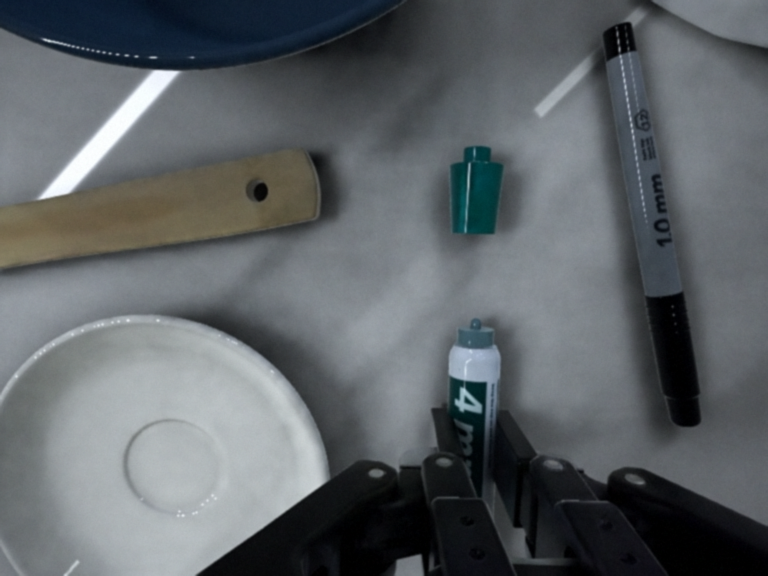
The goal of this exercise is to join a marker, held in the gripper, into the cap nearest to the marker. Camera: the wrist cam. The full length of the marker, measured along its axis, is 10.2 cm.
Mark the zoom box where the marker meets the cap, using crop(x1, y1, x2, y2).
crop(300, 170, 610, 480)
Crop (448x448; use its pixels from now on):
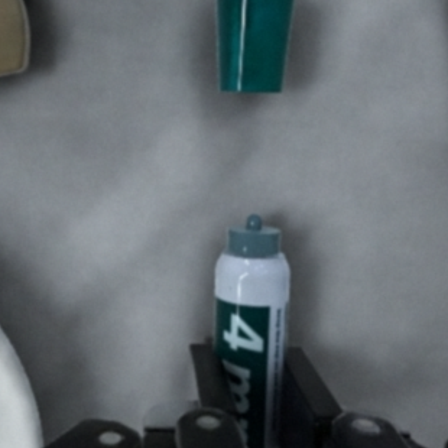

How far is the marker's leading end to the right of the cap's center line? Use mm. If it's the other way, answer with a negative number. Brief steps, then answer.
Leading end at (254, 214), cap at (250, 92)
Gap along the axis ≈ 28.9 mm
Pushed straight in, it lands at (260, 92)
Its miss has a component of 10.7 px to the right
Scale that way ≈ 4.37 px/mm
Offset = 10.7 / 4.37 = 2.4 mm
Answer: 2.4

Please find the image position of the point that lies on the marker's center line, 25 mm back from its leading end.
(250, 316)

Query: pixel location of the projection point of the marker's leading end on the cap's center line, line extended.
(244, 213)

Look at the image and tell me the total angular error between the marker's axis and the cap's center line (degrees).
3
